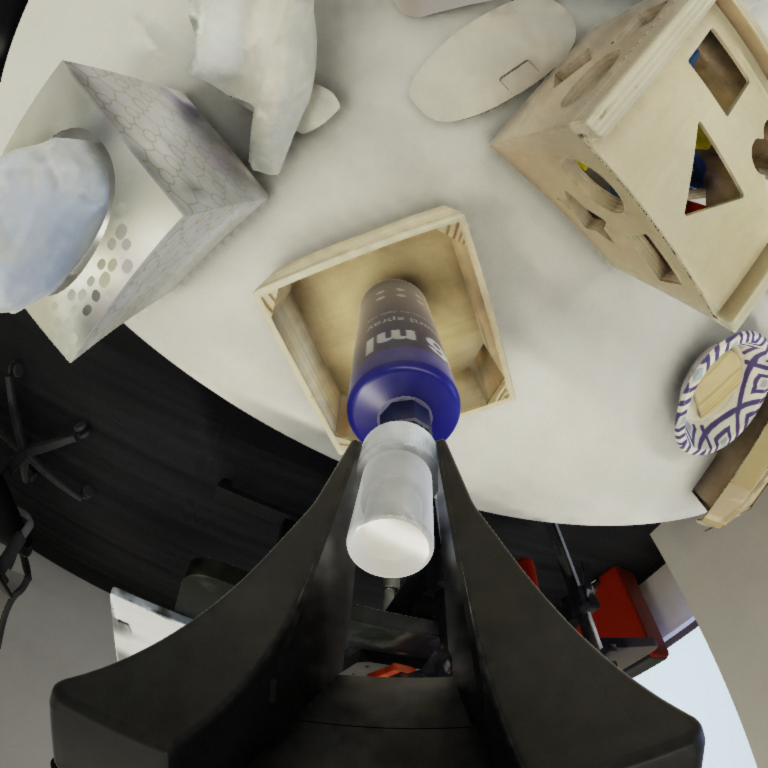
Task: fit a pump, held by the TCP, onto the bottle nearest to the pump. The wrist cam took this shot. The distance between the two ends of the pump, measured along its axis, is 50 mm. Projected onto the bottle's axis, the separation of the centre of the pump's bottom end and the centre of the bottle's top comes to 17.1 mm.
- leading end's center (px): [399, 456]
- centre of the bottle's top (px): [406, 440]
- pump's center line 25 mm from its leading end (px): [395, 494]
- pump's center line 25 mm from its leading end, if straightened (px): [403, 508]
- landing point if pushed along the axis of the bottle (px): [397, 428]
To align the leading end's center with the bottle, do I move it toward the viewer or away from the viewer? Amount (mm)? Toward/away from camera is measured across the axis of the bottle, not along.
6.1 mm away
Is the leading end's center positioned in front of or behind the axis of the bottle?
in front
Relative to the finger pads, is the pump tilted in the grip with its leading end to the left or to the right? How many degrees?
0.5° right
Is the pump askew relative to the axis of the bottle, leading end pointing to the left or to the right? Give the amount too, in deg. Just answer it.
4.3° right
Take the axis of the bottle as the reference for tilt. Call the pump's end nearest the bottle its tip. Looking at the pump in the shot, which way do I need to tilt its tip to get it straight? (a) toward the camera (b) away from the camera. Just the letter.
a
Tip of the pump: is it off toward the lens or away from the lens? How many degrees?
Away from the lens, 12.9°
